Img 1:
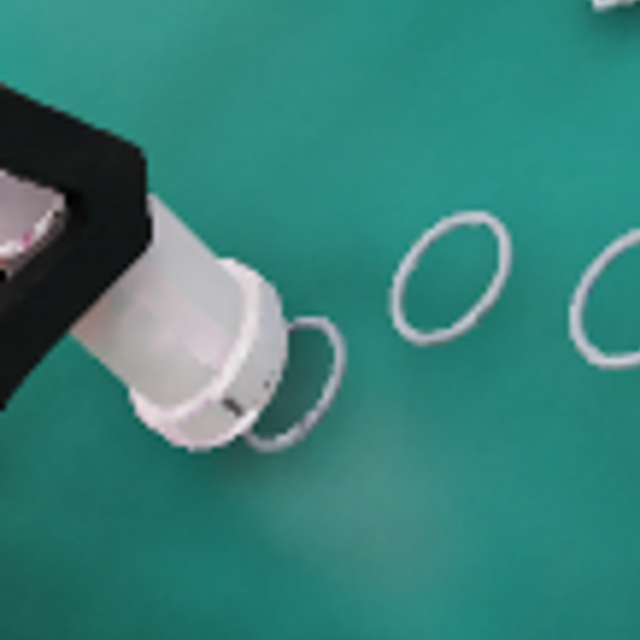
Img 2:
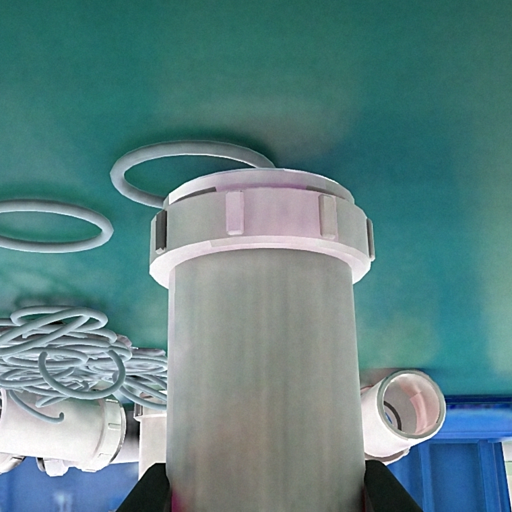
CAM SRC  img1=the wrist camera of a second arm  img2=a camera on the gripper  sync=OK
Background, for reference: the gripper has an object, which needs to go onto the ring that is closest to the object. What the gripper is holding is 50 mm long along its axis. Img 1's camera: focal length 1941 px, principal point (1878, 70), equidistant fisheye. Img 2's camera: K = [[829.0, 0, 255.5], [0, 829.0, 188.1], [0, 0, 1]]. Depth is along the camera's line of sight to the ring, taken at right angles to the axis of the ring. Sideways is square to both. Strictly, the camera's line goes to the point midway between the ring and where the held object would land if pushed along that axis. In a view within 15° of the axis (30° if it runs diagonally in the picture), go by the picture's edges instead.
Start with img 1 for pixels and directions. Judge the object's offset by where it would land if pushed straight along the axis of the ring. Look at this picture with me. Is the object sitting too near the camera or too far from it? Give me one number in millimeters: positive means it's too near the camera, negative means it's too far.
-7.6 mm
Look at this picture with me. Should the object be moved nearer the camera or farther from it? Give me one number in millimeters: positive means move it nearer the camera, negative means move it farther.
+7.6 mm
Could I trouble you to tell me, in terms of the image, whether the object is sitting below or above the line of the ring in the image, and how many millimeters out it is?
Below, 5.6 mm
